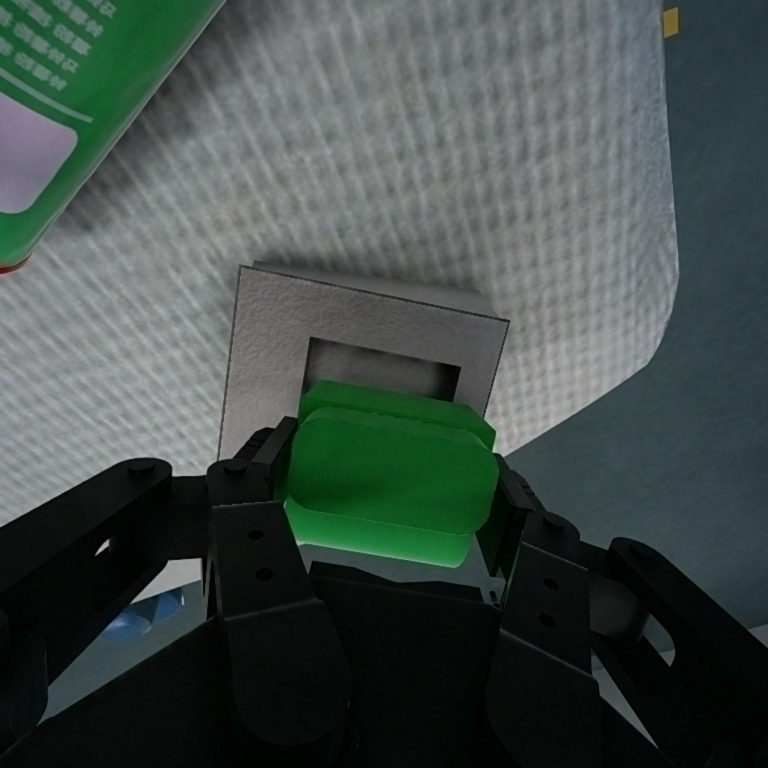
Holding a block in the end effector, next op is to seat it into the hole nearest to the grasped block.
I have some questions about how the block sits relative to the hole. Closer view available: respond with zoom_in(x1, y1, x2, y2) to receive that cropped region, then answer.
zoom_in(260, 240, 630, 610)
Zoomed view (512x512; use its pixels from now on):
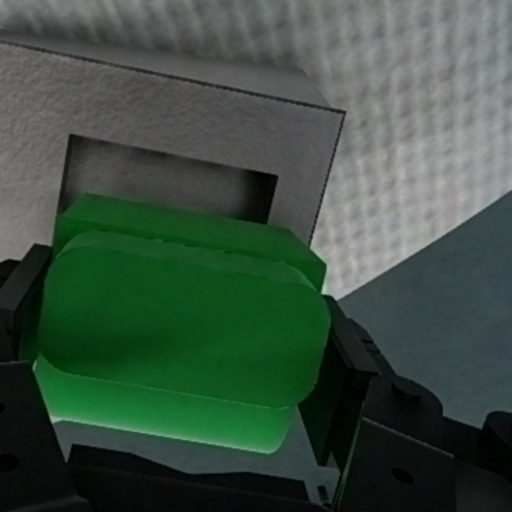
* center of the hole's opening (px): (155, 250)
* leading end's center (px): (170, 305)
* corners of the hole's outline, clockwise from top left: (69, 133), (278, 175), (233, 357), (39, 321)
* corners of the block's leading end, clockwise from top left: (84, 192), (290, 229), (250, 412), (54, 379)
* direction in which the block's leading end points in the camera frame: [-0.01, -0.15, 0.99]
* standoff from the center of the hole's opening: 7.0 mm
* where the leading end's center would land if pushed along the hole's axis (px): (170, 296)
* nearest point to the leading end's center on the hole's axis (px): (154, 258)
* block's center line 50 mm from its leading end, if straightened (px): (168, 404)
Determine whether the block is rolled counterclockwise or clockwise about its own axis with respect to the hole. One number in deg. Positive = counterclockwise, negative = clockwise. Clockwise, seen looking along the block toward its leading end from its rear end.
1
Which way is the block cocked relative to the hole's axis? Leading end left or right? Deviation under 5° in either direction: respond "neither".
neither
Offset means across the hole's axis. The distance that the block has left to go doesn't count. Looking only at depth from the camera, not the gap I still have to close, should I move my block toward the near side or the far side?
Toward the near side.
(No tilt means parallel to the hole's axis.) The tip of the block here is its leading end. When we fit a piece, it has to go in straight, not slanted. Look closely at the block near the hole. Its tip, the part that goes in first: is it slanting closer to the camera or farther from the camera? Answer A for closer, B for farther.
B
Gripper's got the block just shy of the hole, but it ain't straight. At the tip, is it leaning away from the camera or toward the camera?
Away
